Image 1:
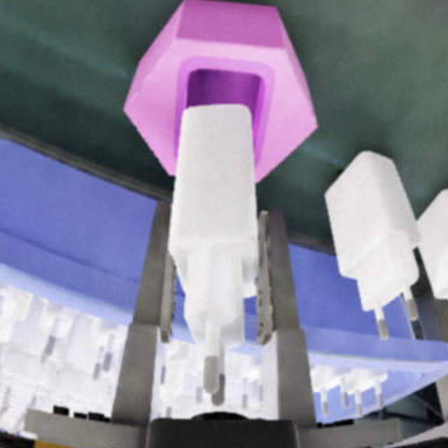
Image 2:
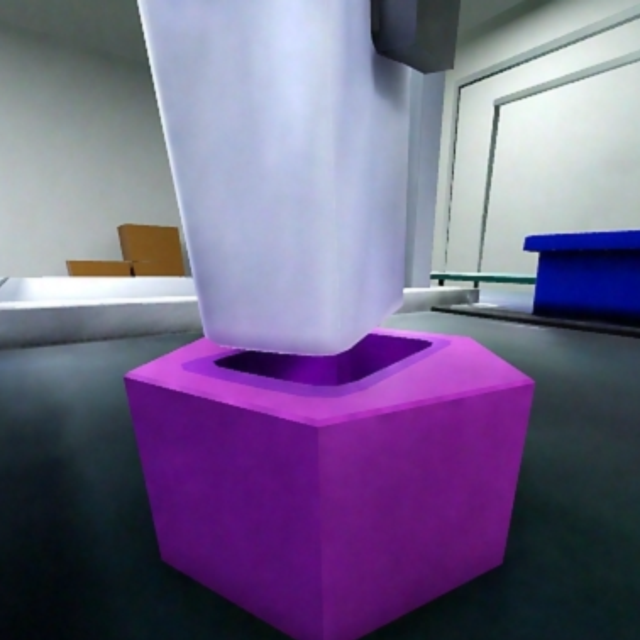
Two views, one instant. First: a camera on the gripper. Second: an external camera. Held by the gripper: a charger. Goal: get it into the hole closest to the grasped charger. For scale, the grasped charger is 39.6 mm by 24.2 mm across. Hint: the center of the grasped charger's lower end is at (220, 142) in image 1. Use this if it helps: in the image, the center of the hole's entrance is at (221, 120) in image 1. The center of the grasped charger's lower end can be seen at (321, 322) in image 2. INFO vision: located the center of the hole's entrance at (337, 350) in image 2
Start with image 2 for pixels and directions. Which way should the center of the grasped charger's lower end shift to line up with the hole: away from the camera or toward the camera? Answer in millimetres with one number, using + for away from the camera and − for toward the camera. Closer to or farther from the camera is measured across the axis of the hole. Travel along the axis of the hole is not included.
5

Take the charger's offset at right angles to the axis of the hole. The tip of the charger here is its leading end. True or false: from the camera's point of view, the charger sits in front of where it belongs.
True

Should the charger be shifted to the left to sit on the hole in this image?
No

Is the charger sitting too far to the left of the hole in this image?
Yes

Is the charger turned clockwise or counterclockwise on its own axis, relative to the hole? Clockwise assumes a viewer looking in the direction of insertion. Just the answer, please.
counterclockwise

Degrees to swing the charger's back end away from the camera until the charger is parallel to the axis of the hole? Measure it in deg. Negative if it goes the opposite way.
5

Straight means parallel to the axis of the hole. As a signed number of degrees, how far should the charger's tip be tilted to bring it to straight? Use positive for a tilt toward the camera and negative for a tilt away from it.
+5°

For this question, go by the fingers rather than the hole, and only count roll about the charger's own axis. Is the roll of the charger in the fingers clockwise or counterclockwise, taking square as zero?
counterclockwise
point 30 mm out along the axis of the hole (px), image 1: (219, 176)
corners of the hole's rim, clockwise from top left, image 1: (186, 66), (268, 74), (251, 165), (180, 159)
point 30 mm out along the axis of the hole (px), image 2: (336, 182)
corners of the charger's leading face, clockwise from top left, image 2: (192, 347), (309, 299), (409, 305), (341, 362)
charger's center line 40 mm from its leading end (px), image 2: (302, 36)
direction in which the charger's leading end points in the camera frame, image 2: [0.01, 0.90, 0.44]
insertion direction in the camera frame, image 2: [-0.02, 0.94, 0.35]
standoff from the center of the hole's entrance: 6 mm
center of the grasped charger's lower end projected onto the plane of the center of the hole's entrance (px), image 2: (321, 356)
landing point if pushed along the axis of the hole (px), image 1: (220, 131)

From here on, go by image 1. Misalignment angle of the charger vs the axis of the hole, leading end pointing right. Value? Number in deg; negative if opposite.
-1
